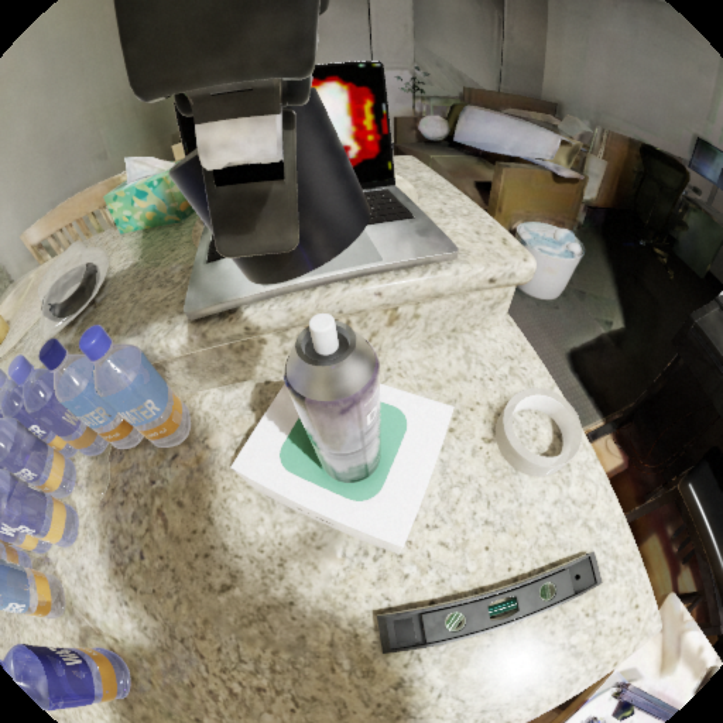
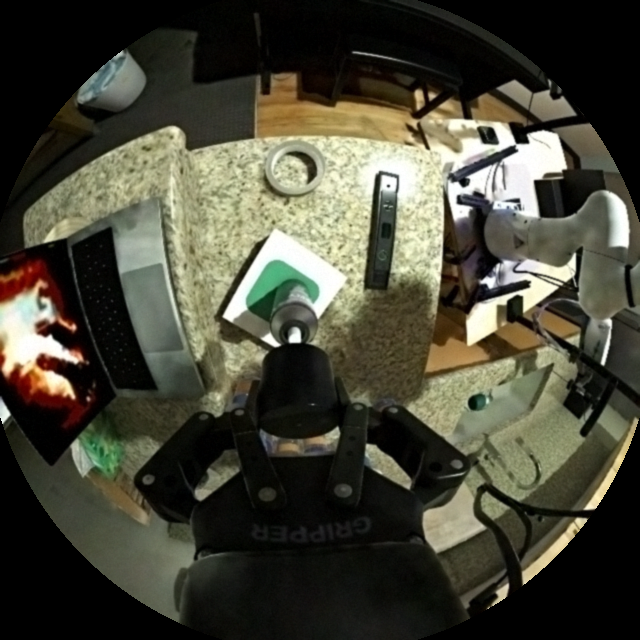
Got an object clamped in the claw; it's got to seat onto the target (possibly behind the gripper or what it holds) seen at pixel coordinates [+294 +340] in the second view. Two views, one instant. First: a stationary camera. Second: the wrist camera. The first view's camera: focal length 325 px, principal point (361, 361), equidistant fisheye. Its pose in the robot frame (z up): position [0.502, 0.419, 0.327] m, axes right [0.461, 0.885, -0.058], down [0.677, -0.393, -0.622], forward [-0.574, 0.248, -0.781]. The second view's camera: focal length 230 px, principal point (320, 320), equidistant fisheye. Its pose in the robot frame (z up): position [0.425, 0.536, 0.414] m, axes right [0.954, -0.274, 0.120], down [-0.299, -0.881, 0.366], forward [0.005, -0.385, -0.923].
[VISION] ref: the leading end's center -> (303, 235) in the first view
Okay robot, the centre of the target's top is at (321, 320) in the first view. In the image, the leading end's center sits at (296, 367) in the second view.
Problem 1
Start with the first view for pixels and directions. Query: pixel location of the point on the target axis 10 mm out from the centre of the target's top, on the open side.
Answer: (317, 304)
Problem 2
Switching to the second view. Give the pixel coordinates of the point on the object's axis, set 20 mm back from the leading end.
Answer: (297, 389)
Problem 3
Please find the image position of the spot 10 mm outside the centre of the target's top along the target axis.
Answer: (294, 345)
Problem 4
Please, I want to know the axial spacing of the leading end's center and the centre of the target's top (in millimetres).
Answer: 44.4
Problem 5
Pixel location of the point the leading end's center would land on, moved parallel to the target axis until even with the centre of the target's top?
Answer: (295, 340)
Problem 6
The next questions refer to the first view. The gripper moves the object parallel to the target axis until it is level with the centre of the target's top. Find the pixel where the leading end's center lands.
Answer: (321, 321)
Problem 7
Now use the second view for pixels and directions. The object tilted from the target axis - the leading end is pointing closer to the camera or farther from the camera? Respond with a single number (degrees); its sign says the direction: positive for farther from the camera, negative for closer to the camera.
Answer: -17
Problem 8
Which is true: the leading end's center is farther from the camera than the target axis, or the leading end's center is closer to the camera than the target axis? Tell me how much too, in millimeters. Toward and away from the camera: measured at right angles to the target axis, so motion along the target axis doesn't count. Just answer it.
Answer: 0.1 mm farther
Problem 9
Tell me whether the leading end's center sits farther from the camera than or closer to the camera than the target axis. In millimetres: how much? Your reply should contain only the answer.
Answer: 0.1 mm farther
